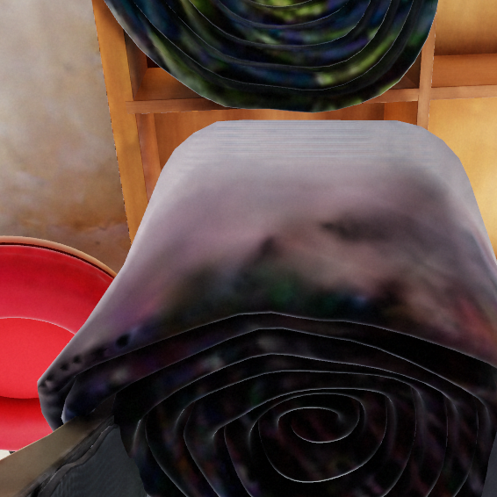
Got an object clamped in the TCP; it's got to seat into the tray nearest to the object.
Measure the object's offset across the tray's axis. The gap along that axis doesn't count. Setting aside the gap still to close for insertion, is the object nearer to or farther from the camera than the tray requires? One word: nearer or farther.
nearer

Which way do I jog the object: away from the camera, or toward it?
away

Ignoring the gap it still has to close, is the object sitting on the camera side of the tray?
Yes

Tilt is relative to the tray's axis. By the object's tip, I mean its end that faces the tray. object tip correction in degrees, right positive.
-9

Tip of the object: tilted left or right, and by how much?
Right by 9°

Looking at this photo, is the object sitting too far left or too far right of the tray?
It's sitting too far right.

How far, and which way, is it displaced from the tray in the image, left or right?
6 mm right

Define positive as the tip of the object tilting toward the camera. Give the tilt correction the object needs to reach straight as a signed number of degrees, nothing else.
-7

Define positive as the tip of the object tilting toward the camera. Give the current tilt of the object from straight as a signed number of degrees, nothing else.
7
